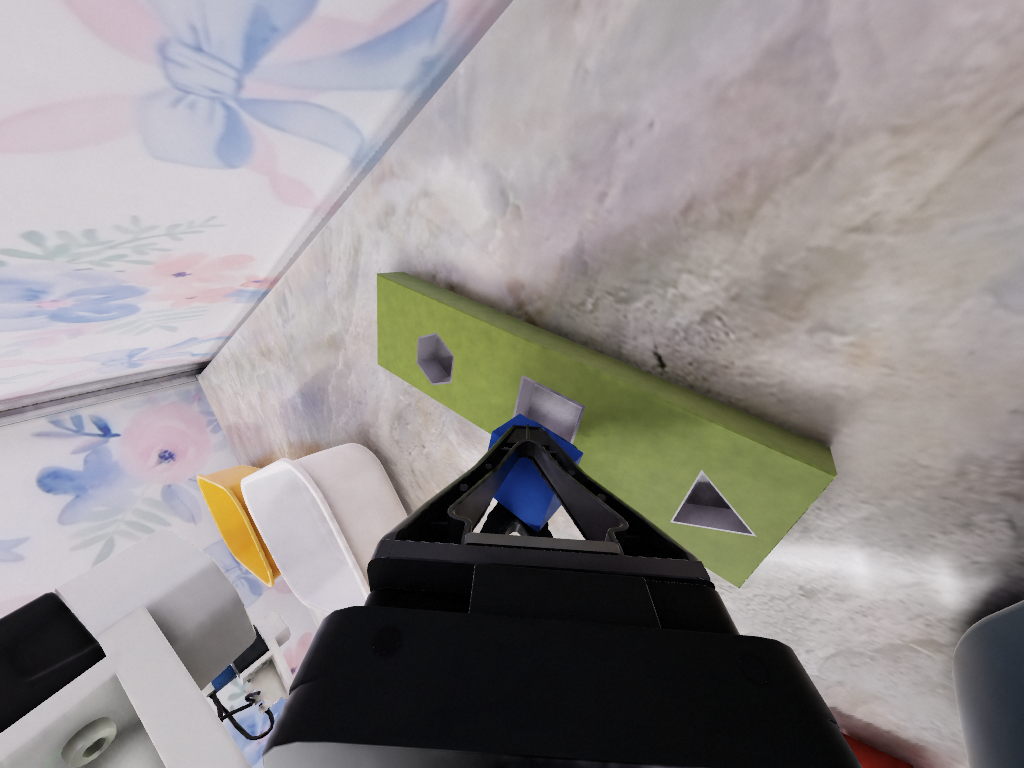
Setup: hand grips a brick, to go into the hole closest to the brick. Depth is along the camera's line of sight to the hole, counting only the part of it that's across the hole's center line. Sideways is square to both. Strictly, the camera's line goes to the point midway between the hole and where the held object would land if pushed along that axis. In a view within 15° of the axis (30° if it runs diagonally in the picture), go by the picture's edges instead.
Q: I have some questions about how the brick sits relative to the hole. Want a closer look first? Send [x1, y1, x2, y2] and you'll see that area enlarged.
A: [470, 320, 660, 510]
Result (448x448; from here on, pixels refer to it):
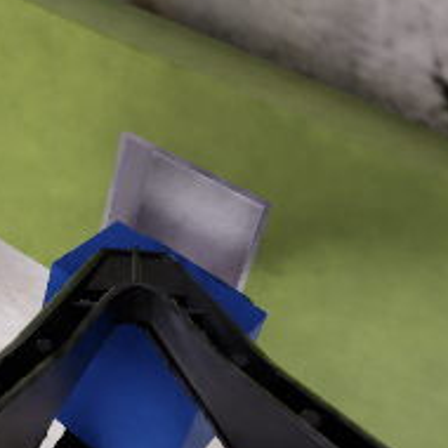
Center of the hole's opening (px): [174, 235]
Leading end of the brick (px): [179, 318]
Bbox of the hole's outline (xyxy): [98, 136, 264, 333]
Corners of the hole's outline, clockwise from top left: [126, 136], [264, 205], [221, 333], [98, 260]
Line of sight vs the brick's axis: 44 deg
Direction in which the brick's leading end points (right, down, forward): [0.59, -0.31, 0.75]
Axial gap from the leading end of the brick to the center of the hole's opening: 17.9 mm
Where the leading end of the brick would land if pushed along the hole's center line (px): [222, 278]
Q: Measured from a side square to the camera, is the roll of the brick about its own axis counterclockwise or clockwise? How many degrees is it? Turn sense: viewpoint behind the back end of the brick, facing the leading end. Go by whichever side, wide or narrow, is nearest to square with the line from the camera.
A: Counterclockwise, 21 deg
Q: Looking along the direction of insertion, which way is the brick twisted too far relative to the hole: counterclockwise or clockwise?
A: clockwise
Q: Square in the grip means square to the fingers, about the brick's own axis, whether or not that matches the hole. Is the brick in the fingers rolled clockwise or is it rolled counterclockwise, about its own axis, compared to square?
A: Clockwise
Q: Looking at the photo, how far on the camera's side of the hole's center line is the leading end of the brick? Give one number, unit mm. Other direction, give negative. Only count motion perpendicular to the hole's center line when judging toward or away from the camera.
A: 2.7
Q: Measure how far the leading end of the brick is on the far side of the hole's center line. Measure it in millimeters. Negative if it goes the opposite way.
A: -2.7
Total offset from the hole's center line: 13.4 mm
